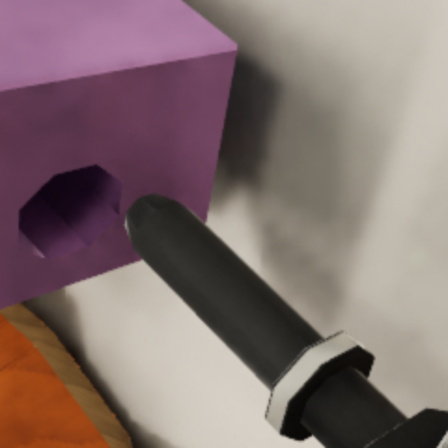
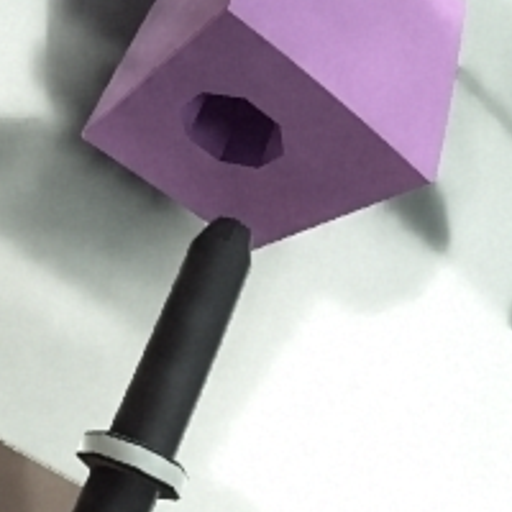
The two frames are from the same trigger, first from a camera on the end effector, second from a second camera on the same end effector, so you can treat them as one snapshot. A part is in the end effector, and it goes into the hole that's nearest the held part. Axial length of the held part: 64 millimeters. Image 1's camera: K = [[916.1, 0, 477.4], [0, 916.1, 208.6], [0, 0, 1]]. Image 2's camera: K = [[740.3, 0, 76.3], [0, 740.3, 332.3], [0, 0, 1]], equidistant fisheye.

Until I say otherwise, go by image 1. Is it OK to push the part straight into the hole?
Not yet. Move the part 6 mm left and 3 mm farther from the camera. Then push it straight in.
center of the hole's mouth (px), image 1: [71, 212]
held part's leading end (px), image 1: [143, 210]
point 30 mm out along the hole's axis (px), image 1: [228, 375]
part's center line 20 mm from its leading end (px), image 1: [254, 320]
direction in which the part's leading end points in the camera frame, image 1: [-0.72, -0.56, 0.41]
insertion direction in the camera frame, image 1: [-0.72, -0.56, 0.41]
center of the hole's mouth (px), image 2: [231, 131]
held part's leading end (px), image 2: [232, 227]
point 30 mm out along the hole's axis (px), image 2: [135, 354]
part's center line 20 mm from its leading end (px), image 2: [170, 377]
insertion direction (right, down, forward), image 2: [0.41, -0.86, 0.30]
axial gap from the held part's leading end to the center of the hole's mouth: 9 mm
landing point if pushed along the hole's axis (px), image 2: [255, 167]
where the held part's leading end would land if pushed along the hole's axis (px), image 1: [97, 165]
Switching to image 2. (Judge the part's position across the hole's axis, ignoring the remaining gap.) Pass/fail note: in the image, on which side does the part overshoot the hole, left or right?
Right
